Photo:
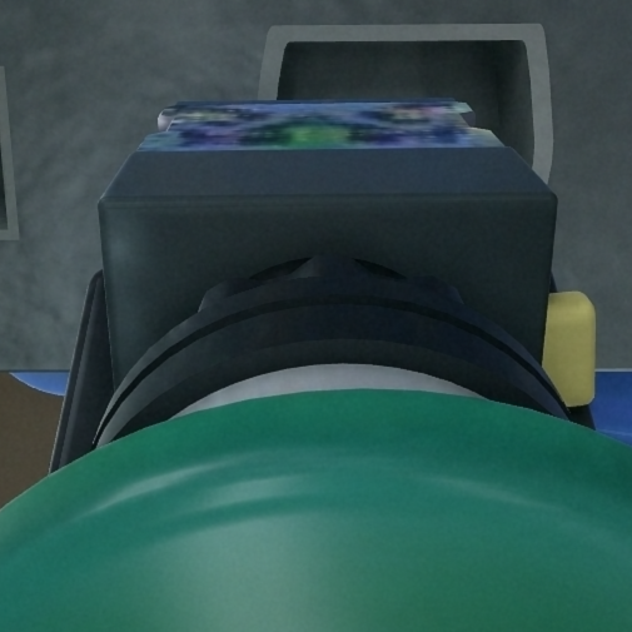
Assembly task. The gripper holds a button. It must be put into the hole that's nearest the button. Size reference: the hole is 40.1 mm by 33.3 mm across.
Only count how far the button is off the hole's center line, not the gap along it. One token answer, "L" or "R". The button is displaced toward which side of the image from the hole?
L
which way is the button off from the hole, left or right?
left
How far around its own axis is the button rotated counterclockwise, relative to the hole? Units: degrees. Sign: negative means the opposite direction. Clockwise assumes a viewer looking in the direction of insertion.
0
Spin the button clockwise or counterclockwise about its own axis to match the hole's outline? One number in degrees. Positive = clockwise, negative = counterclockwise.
0
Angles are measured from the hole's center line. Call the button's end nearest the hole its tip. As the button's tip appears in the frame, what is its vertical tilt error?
Tip tilted up
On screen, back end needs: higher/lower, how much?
Higher, 5°
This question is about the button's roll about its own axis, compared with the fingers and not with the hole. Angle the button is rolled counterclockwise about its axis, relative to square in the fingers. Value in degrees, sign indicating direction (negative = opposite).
-1
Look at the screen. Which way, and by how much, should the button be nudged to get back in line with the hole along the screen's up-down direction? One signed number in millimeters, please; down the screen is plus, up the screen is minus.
-2 mm
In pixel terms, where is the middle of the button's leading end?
(314, 221)
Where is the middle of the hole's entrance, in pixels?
(402, 153)
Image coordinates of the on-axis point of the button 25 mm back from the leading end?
(321, 312)
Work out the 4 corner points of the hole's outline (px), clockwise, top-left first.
(269, 41), (541, 39), (526, 257), (271, 258)
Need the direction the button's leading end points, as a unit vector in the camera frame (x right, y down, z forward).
[0.01, -0.36, 0.93]
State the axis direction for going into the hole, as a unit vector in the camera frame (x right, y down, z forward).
[0.01, -0.27, 0.96]
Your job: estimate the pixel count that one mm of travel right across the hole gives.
6.6
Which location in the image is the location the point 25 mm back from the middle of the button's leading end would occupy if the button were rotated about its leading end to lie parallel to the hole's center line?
(321, 287)
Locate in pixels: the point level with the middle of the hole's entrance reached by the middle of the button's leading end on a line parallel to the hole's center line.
(309, 165)
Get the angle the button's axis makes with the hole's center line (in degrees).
5
